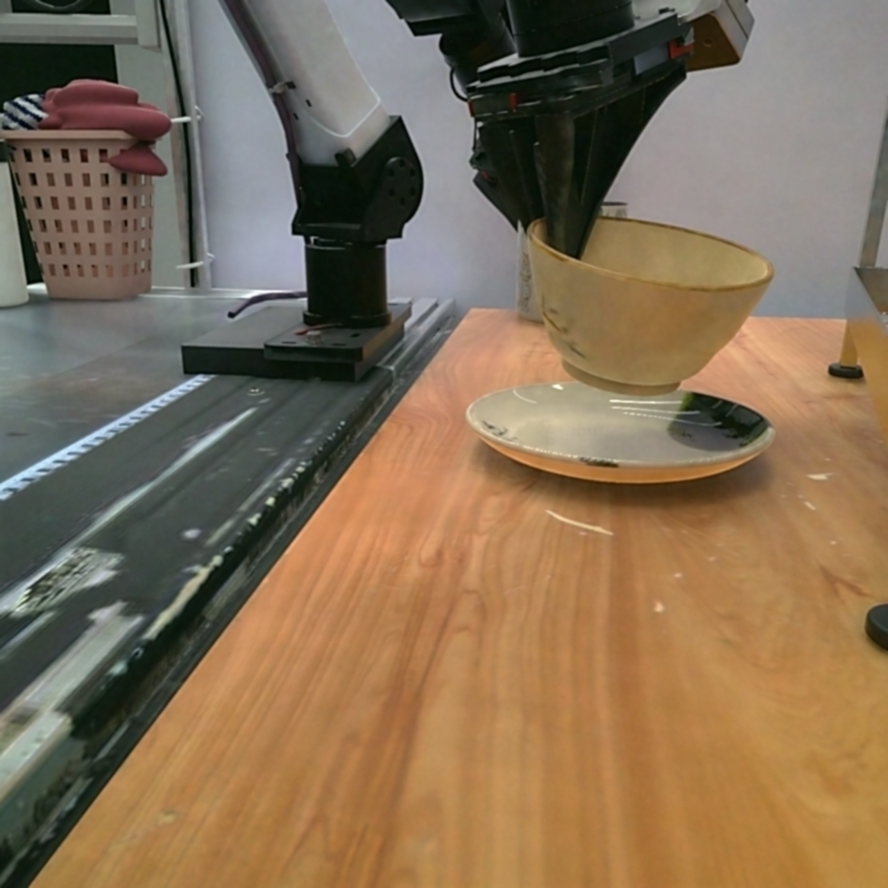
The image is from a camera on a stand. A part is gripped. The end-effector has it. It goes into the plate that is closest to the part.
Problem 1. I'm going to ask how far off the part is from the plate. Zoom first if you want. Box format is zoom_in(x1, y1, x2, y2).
zoom_in(418, 130, 888, 600)
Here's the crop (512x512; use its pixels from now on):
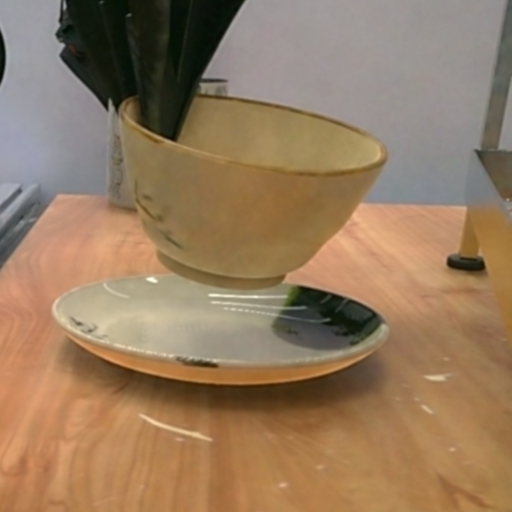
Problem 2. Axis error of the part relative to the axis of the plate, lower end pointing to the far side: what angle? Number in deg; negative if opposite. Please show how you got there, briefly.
If it were straight, the part would be seen about 77° from end-on
It's seen about 69° from end-on
Its top leans 77 - 69 = 8° to the near side, so its lower end points to the far side
=> 8
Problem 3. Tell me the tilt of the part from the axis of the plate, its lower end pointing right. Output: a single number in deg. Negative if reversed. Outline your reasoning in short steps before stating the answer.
Lower end at (220, 264)
50 mm back along its center line: (243, 157)
If it were straight, that would be at (228, 152)
The difference has a component of 15.1 px right
At about 2.36 px/mm, that's 15.1 / 2.36 = 6.4 mm
Its top leans asin(6.4 / 50) = 7° that way, so its lower end points left
=> -7
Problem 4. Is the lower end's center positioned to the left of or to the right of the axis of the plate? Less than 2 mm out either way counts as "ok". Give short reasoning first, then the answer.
Lower end at (220, 264), plate at (214, 312)
Gap along the axis ≈ 23.6 mm
Pushed straight in, it lands at (216, 313)
Its miss has a component of 1.7 px right
Scale that way ≈ 2.2 px/mm
Offset = 1.7 / 2.2 = 0.8 mm
=> ok
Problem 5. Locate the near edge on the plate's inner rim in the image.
(210, 363)
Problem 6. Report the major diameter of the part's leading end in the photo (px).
132 px
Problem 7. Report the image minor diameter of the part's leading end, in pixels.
47 px
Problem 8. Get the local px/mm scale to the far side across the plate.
0.6
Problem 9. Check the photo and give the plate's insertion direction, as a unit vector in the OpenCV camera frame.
[-0.01, 0.95, 0.31]
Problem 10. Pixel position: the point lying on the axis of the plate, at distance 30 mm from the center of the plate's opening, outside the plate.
(219, 249)
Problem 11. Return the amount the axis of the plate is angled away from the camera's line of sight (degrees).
74°
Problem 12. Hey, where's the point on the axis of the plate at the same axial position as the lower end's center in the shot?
(218, 263)
